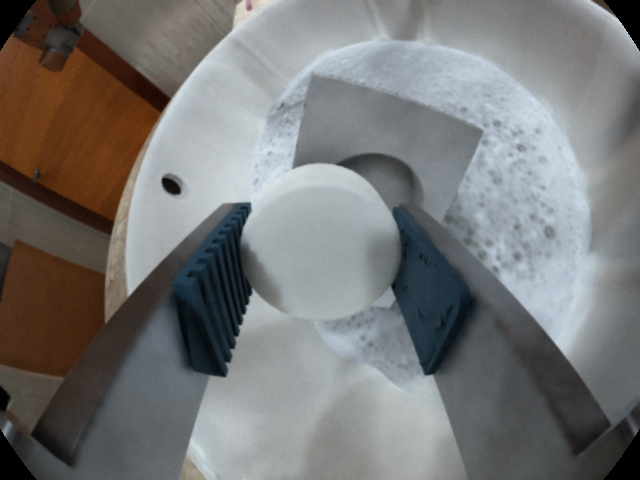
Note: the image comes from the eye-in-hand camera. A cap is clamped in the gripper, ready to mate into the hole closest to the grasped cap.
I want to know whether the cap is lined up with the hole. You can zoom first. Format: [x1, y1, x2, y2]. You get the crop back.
[120, 30, 500, 410]
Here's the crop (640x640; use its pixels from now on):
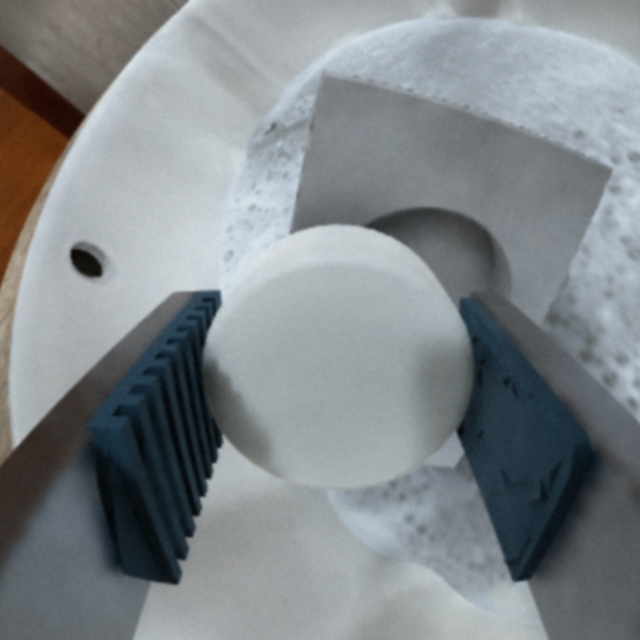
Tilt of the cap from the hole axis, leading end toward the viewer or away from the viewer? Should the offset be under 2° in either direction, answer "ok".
Away
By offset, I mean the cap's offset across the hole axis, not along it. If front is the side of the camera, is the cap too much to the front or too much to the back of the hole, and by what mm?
Too much to the front, 4.3 mm.
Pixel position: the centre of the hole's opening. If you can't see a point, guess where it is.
(420, 298)
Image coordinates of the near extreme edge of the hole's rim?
(410, 207)
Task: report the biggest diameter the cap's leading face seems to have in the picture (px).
219
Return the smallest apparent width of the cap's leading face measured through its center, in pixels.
200
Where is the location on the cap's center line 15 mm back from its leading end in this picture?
(338, 372)
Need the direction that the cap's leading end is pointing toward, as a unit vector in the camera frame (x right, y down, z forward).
[0.00, -0.43, 0.90]
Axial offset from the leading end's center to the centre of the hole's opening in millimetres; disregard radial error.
15.0 mm
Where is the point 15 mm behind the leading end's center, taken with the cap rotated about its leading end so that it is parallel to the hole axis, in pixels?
(338, 390)
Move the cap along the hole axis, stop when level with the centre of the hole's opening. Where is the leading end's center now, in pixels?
(338, 293)
